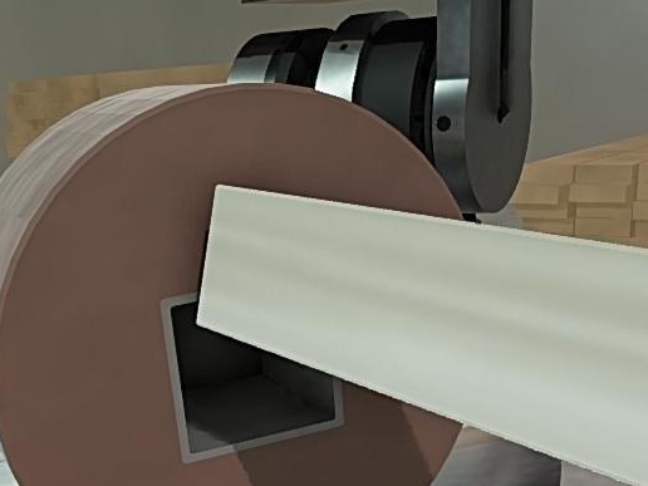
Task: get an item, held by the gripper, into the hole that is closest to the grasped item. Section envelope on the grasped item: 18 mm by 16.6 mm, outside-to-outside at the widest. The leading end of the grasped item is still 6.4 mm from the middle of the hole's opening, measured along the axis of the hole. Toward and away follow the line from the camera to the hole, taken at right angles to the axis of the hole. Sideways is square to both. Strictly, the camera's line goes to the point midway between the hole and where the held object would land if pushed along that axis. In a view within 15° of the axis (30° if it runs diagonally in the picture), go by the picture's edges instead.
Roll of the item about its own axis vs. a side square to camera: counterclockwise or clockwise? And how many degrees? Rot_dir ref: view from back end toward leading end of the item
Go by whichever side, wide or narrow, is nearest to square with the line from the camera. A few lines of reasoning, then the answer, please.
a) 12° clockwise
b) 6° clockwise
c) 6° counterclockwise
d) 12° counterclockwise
Across its leading end, its midline runs from x=255, y=328 to x=277, y=193
Square to the camera, that would run from x=249, y=327 to x=283, y=194
So it's rolled about 6° counterclockwise
So: c
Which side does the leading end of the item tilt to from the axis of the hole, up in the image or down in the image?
down
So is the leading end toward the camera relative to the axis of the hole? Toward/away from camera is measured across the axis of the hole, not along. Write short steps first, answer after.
Leading end at x=266, y=262, hole at x=256, y=365
Gap along the axis ≈ 6.4 mm
Pushed straight in, it lands at x=247, y=255
Its miss has a component of 56.7 px toward the camera
Scale that way ≈ 6.91 px/mm
Offset = 56.7 / 6.91 = 8.2 mm
So: yes
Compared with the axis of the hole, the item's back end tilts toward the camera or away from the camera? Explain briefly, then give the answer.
If it were straight, the item would be seen about 24° from end-on
It's seen about 35° from end-on
Its back end leans 35 - 24 = 11° away from the camera, so its leading end points toward the camera
So: away
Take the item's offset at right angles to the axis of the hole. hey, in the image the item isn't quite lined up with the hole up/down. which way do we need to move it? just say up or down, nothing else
down
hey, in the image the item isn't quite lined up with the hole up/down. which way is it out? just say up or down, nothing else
up
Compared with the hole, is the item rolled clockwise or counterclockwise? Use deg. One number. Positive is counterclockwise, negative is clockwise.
-17
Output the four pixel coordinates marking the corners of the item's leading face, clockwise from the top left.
x=214, y=183, x=335, y=201, x=312, y=332, x=194, y=324
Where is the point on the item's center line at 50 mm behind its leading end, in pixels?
x=593, y=343
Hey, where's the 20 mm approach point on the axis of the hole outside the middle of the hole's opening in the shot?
x=319, y=404
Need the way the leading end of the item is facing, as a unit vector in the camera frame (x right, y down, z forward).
[-0.50, -0.31, 0.80]
